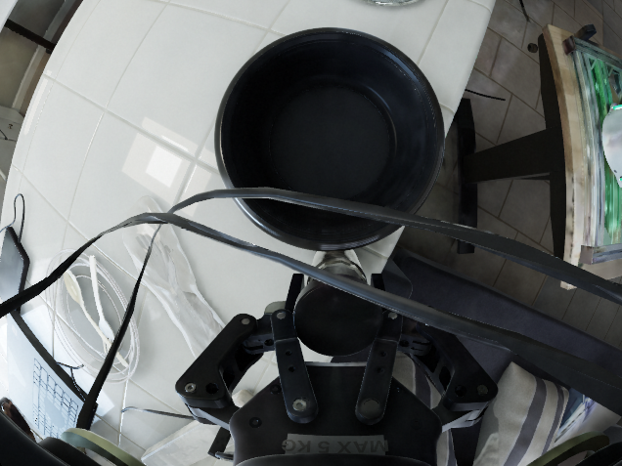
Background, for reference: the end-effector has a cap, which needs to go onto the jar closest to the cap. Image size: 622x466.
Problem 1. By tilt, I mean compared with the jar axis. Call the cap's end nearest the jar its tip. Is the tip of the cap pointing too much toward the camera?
Yes

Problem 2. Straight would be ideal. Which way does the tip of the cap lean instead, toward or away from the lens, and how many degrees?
Toward the lens, 7.7°
